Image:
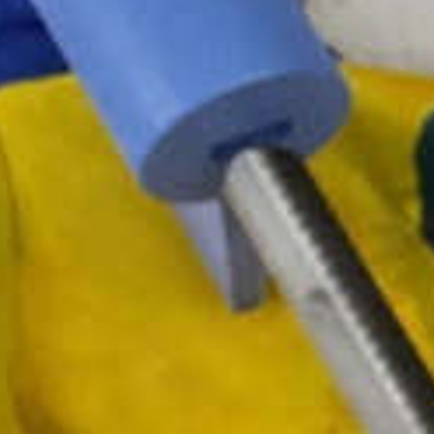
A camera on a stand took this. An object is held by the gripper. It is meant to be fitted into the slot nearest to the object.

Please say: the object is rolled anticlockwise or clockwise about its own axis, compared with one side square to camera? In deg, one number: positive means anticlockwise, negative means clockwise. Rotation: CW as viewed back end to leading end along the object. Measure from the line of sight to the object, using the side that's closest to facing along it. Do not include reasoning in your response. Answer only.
-22

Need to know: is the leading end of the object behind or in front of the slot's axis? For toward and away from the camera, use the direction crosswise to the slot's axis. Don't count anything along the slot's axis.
Behind

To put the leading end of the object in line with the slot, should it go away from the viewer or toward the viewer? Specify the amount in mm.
Toward, 2.8 mm

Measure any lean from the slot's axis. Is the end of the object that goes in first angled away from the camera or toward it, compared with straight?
away

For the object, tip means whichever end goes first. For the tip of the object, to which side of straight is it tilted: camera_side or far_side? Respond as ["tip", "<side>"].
["tip", "far_side"]

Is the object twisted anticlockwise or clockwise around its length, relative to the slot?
Clockwise

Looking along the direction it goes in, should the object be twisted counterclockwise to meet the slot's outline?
Yes.

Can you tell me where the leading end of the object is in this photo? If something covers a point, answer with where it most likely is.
[252, 157]

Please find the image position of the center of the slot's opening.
[251, 140]

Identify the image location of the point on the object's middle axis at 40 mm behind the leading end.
[400, 405]

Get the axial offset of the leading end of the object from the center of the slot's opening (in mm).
0.8 mm

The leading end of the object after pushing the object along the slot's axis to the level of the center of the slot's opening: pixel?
[249, 152]

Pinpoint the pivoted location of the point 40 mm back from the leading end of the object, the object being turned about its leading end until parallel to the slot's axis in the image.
[402, 408]
